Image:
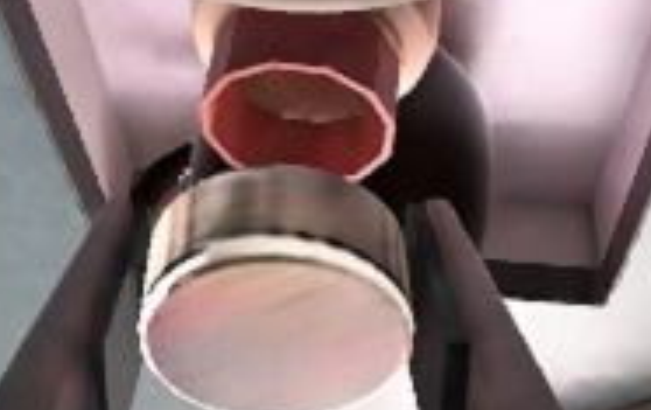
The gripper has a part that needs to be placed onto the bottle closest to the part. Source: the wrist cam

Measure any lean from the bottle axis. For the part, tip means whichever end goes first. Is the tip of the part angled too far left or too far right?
Too far left
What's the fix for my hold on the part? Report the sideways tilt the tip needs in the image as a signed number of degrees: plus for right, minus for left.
6°
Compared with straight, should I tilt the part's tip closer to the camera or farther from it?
Closer to the camera.
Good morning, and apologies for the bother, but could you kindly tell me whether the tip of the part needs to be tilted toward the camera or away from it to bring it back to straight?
Toward
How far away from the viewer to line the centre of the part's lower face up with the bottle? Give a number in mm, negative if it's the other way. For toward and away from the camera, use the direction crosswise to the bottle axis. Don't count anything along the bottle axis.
+0.5
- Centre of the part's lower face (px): (278, 253)
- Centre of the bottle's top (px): (296, 129)
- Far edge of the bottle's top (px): (287, 185)
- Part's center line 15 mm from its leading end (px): (277, 326)
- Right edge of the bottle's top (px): (393, 145)
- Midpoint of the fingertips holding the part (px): (278, 262)
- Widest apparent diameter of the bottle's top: 195 px
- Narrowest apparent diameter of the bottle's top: 120 px
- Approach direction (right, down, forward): [0.13, -0.80, 0.58]
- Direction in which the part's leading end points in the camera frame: [0.01, -0.69, 0.73]
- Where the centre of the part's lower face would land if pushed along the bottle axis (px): (297, 128)
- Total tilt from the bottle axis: 13 degrees
